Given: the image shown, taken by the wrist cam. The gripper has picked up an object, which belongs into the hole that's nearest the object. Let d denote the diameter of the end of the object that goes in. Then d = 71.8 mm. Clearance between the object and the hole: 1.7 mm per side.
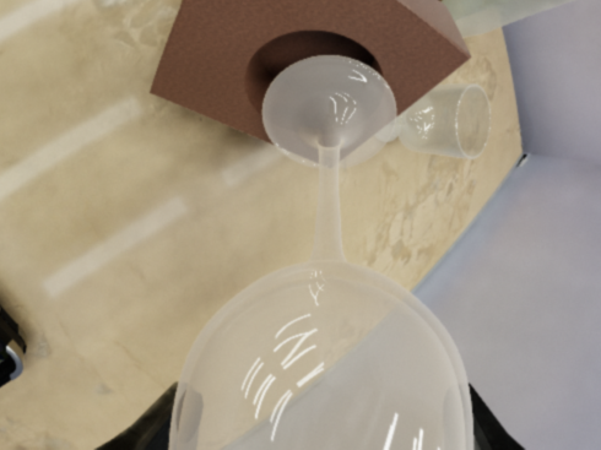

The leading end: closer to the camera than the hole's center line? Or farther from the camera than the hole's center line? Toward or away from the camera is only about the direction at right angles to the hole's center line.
Farther
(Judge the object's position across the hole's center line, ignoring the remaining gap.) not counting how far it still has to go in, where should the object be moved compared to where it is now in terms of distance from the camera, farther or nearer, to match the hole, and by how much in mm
nearer, 10.1 mm
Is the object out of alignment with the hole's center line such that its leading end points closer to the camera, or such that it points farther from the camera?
Farther
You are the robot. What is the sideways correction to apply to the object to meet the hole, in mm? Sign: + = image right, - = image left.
-8.8 mm
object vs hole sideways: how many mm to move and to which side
8.8 mm, left
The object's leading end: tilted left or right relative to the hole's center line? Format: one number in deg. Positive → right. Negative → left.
0.0
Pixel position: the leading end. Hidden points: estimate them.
(329, 115)
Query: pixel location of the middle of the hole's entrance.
(314, 89)
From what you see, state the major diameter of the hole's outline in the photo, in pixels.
140 px
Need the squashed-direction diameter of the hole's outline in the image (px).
104 px
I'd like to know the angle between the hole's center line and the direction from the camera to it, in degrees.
42.6 degrees
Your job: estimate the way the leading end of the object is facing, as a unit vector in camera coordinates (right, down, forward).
[0.05, -0.63, 0.77]
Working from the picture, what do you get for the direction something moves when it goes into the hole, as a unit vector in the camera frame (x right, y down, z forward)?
[0.05, -0.80, 0.59]
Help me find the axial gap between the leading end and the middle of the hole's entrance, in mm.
9.5 mm
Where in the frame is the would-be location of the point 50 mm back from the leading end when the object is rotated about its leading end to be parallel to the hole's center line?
(327, 197)
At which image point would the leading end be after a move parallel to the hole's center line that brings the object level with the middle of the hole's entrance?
(329, 103)
